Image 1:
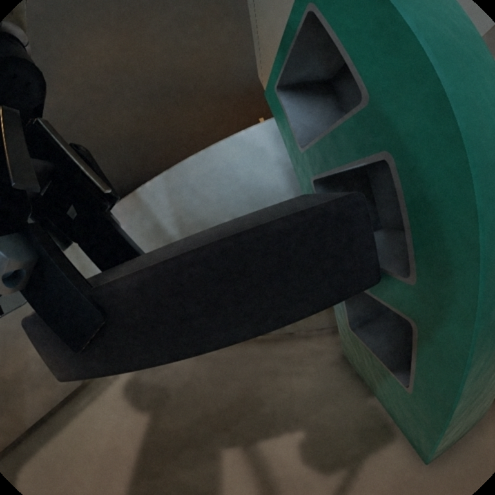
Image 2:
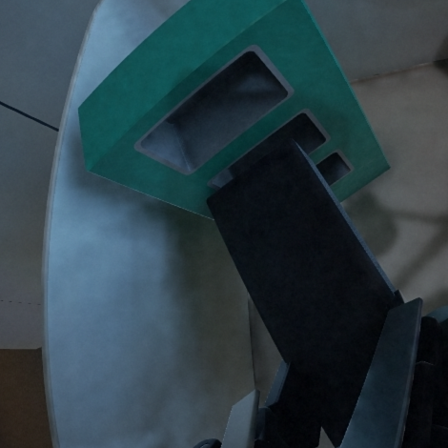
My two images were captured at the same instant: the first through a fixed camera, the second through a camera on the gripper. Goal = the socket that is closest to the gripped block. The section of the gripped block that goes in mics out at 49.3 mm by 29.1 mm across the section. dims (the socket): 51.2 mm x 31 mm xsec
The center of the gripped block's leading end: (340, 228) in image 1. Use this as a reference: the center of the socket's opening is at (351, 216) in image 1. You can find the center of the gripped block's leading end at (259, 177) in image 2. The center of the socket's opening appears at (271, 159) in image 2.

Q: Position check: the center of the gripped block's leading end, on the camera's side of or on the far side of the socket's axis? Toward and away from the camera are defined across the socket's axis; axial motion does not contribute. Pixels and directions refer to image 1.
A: far side
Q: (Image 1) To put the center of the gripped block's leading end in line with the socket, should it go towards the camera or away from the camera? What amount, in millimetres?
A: 11.3 mm towards
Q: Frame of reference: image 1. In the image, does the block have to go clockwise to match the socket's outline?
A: No.
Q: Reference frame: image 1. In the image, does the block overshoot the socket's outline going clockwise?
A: Yes.
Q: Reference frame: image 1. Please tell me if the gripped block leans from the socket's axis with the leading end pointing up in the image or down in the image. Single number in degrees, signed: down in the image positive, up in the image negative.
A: -1
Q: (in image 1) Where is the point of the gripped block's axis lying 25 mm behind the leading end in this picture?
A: (279, 252)
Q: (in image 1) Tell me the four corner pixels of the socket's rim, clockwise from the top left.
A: (312, 180), (386, 156), (411, 280), (332, 247)
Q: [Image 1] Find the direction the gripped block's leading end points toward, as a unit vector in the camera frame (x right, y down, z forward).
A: [0.94, -0.35, 0.02]
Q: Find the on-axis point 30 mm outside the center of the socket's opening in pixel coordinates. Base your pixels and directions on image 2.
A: (301, 211)
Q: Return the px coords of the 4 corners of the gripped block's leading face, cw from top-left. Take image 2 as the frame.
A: (203, 198), (289, 134), (310, 158), (234, 213)
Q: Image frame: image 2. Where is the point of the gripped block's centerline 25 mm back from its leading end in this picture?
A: (282, 219)
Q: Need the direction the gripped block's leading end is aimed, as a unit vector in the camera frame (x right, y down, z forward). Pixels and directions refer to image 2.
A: [-0.49, -0.79, 0.38]
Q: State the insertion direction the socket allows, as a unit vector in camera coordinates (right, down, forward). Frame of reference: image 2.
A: [-0.48, -0.79, 0.38]
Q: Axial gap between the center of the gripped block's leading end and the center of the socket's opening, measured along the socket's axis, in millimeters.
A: 0.6 mm
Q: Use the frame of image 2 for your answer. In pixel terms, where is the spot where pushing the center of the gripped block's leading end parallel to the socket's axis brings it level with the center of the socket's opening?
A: (258, 176)
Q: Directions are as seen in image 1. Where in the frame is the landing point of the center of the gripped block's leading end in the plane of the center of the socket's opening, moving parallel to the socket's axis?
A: (341, 227)
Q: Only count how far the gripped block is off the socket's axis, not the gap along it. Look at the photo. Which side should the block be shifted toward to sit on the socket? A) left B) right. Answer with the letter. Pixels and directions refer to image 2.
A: B
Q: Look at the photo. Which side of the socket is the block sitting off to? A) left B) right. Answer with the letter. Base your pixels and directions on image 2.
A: A
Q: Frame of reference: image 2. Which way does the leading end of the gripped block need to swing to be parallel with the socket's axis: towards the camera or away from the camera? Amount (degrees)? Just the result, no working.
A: 0 degrees
